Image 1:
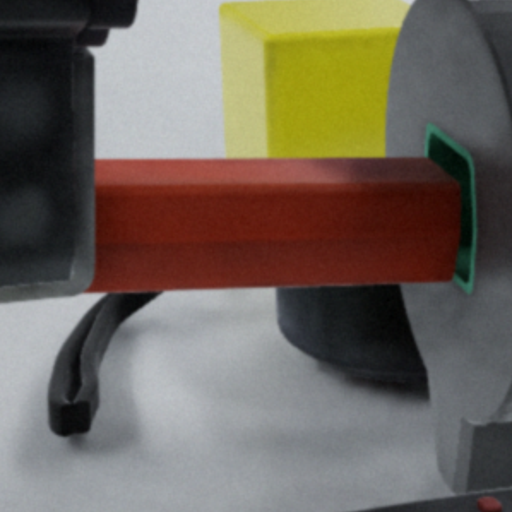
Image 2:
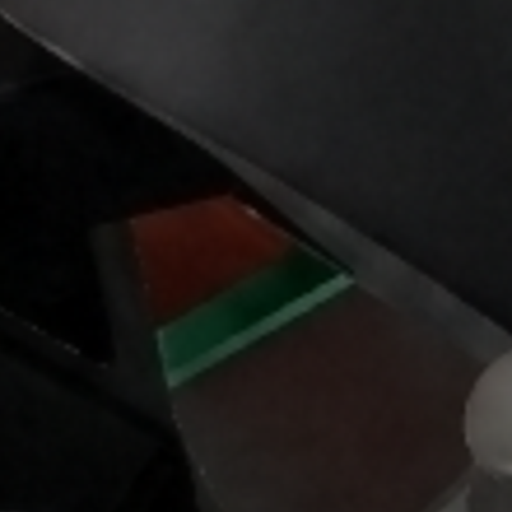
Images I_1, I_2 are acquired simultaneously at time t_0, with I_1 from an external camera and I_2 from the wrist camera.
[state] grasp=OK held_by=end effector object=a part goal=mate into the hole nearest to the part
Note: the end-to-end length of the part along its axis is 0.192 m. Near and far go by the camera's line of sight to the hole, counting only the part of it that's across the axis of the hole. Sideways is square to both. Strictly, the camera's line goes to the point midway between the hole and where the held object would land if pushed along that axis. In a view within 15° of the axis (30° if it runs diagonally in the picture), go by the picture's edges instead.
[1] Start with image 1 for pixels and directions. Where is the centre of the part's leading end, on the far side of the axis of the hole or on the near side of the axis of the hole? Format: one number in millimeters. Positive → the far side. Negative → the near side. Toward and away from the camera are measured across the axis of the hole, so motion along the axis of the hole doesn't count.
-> -2
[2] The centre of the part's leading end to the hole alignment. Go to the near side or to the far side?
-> far side
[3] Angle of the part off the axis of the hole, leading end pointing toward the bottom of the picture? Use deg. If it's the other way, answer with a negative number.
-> +4
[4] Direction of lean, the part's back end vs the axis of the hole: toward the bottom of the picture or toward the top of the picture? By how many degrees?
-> up, 4°
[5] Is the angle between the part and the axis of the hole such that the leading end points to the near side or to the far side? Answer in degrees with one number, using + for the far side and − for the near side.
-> +2
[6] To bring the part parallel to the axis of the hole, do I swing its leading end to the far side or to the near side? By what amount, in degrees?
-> near side, 2°
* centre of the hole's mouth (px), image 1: (448, 206)
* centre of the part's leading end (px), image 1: (440, 218)
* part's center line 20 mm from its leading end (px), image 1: (322, 220)
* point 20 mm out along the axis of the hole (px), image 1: (332, 218)
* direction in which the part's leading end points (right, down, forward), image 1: [0.91, -0.04, 0.42]
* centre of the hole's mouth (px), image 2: (233, 227)
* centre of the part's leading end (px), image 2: (189, 222)
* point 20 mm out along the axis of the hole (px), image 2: (102, 116)
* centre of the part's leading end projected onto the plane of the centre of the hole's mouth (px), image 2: (204, 235)
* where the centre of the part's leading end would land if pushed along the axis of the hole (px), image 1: (454, 217)
